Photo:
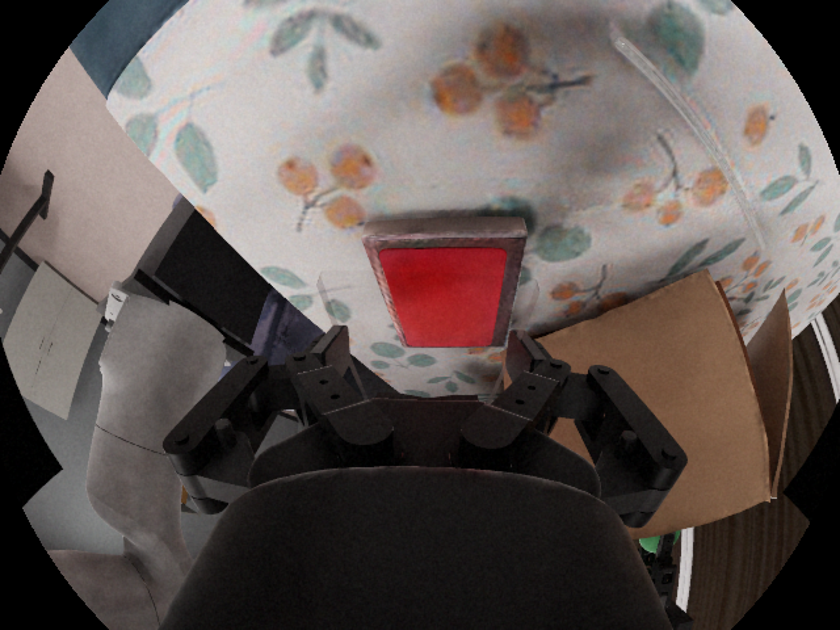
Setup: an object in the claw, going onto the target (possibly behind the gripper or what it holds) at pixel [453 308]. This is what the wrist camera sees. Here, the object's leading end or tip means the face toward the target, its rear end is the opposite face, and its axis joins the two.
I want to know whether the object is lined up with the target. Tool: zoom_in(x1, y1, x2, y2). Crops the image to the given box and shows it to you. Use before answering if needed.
zoom_in(220, 130, 650, 560)
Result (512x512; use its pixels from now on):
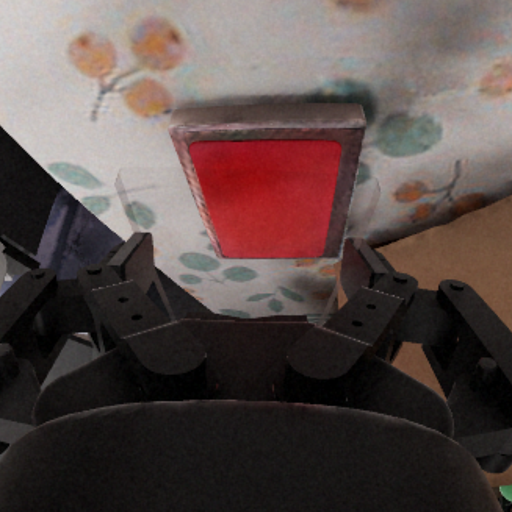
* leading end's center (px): [249, 272]
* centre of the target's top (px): [278, 211]
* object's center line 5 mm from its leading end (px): [249, 282]
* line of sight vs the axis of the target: 57°
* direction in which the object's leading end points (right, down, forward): [0.04, -0.80, 0.60]
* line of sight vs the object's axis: 62°
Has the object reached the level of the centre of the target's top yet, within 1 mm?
no
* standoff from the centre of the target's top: 41 mm
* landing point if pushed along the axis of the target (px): [252, 195]
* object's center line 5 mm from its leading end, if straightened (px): [249, 282]
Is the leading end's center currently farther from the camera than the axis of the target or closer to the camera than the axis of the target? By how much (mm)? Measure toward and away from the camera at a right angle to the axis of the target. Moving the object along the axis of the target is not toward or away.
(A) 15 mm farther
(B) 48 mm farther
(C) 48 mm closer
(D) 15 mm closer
D
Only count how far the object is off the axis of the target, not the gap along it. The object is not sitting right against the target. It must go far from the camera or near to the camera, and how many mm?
Far from the camera, by 15 mm.
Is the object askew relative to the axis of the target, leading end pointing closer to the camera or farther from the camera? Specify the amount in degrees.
farther, 5°
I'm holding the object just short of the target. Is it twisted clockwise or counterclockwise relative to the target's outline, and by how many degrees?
Clockwise, 6 degrees.
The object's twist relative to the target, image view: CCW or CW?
CW
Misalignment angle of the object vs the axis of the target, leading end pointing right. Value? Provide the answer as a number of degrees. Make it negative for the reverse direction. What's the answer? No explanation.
-1
